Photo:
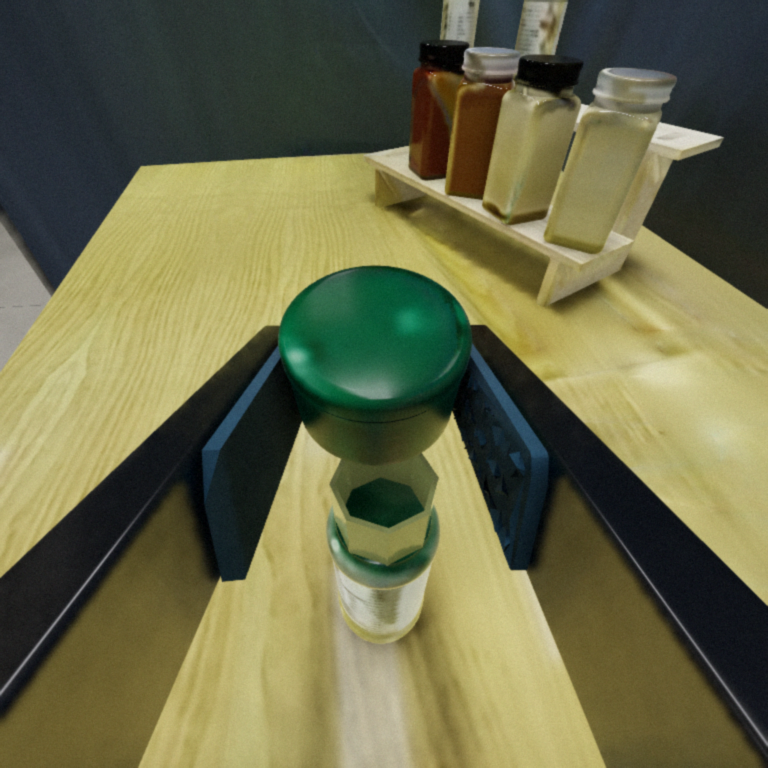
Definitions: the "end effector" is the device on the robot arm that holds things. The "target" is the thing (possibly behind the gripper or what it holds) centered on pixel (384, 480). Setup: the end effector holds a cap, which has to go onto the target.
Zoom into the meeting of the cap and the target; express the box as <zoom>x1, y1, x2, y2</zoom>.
<zoom>170, 230, 560, 620</zoom>
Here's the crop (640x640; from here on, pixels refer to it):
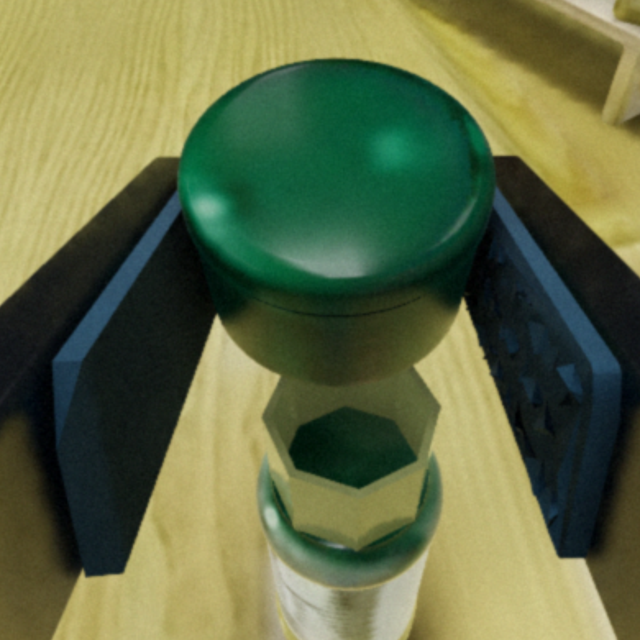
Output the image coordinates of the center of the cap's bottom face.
[337, 272]
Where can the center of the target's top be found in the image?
[352, 410]
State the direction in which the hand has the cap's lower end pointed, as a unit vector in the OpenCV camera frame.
[-0.01, 0.58, 0.81]
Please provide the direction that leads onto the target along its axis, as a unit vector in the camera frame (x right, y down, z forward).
[-0.01, 0.70, 0.71]
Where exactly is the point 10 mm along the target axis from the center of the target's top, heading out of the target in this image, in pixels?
[353, 375]
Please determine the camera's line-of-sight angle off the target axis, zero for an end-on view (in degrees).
31
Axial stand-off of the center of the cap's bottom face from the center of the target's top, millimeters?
27.1 mm
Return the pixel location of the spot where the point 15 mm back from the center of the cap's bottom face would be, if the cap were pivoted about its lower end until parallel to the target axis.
[337, 188]
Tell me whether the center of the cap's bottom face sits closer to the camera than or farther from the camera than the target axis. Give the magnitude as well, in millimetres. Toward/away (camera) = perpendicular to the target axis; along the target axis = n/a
5.3 mm farther
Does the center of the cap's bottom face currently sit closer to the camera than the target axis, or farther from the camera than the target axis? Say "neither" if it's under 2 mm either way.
farther
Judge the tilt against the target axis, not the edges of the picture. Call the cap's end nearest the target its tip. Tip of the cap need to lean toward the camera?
Yes
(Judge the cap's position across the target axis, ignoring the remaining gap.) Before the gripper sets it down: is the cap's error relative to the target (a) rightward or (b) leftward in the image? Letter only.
b
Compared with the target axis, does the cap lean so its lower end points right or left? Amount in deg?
0°
